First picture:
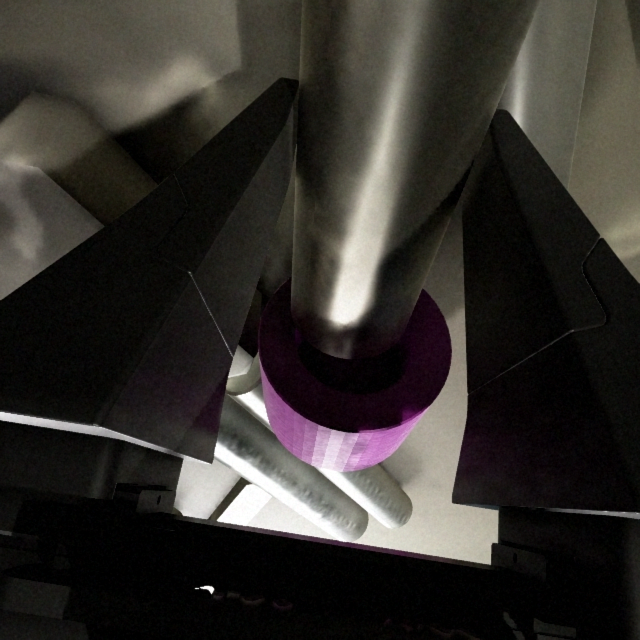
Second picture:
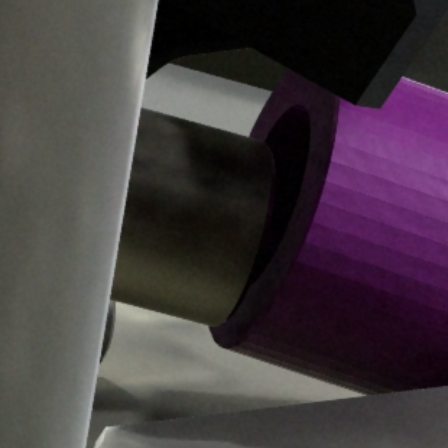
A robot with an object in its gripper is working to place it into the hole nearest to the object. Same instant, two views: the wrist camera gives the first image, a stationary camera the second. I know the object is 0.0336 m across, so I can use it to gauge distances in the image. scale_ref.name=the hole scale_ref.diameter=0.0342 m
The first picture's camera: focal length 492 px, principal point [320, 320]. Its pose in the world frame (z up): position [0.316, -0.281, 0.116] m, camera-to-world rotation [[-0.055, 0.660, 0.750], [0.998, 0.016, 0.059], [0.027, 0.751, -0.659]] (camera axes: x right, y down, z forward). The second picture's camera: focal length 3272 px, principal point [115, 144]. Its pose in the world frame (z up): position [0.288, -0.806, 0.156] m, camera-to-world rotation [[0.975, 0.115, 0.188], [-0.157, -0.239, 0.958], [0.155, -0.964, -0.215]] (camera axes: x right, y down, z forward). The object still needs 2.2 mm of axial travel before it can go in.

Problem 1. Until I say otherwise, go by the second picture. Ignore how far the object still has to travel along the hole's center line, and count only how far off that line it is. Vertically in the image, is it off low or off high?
Low
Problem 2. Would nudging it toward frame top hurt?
No
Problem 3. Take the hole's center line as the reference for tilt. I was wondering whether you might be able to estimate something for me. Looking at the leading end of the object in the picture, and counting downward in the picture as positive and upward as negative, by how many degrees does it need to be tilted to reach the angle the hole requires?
+4°
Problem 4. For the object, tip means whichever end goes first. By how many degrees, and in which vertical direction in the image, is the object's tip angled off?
4° up
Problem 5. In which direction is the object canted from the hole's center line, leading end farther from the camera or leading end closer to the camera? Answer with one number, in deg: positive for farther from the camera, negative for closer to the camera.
-1
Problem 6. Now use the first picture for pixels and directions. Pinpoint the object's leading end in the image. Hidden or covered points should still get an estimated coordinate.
[349, 309]
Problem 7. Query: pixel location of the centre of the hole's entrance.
[355, 336]
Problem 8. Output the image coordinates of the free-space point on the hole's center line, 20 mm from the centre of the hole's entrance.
[365, 299]
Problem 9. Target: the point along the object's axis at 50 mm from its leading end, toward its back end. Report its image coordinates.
[379, 171]
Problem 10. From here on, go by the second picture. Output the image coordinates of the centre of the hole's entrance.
[268, 196]
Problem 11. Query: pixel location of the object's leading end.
[243, 235]
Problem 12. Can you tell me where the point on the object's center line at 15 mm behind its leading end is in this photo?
[162, 213]
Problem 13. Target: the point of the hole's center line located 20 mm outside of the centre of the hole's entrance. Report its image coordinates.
[164, 161]
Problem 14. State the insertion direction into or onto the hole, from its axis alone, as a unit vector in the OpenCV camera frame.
[0.92, 0.32, 0.23]
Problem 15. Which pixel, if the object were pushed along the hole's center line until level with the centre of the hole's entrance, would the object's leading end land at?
[255, 239]
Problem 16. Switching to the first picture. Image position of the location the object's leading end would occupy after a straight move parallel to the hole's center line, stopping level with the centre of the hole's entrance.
[348, 313]
